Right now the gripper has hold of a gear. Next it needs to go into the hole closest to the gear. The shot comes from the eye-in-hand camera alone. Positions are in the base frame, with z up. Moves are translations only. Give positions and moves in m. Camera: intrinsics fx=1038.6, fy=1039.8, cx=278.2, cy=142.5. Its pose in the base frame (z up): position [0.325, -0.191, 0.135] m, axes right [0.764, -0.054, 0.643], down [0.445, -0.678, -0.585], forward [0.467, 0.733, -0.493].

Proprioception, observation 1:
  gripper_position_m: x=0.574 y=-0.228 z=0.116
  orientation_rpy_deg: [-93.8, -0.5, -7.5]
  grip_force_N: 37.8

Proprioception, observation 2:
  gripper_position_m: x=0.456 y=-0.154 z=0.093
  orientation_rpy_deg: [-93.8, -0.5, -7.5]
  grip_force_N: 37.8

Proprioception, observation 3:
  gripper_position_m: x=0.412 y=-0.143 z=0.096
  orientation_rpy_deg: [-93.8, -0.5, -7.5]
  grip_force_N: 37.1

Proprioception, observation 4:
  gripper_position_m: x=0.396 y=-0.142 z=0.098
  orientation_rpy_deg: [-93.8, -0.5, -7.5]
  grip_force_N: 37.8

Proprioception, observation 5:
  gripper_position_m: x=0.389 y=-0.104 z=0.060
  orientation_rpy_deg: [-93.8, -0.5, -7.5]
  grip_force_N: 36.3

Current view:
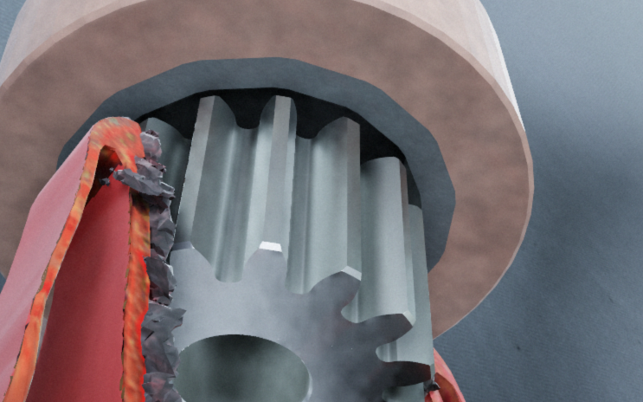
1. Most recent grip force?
36.3 N

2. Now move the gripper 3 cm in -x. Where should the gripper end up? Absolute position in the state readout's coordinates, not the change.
x=0.359 y=-0.104 z=0.060

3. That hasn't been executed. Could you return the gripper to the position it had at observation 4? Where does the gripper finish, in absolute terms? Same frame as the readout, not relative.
x=0.396 y=-0.142 z=0.098
